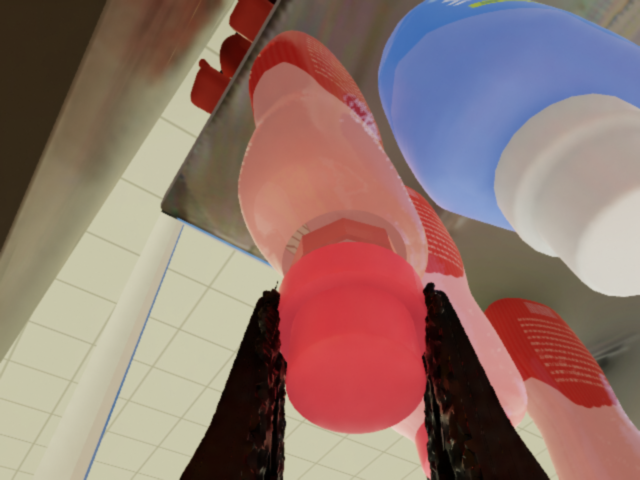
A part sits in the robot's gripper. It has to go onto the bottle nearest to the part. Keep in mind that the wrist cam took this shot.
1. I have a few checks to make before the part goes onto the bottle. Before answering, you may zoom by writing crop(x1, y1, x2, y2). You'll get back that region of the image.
crop(230, 190, 520, 480)
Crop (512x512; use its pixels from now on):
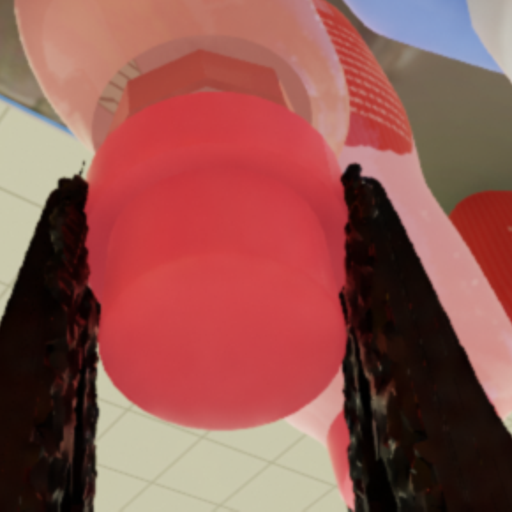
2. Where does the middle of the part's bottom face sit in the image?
(213, 205)
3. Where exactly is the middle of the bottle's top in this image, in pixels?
(208, 164)
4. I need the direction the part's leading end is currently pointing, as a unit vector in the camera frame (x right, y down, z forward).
[0.02, -0.48, 0.88]
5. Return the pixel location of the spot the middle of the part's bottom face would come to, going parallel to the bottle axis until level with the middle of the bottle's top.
(206, 165)
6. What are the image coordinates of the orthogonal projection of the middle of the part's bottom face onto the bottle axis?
(215, 204)
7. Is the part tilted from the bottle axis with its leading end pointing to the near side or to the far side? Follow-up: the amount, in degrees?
Far side, 5 deg
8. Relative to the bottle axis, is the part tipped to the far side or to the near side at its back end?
Near side
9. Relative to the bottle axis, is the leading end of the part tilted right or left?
Right
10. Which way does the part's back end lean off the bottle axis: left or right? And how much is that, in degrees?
Left, 4 deg
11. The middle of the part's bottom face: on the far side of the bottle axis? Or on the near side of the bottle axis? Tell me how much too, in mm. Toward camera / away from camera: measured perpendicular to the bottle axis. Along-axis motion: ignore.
Far side, 0.1 mm
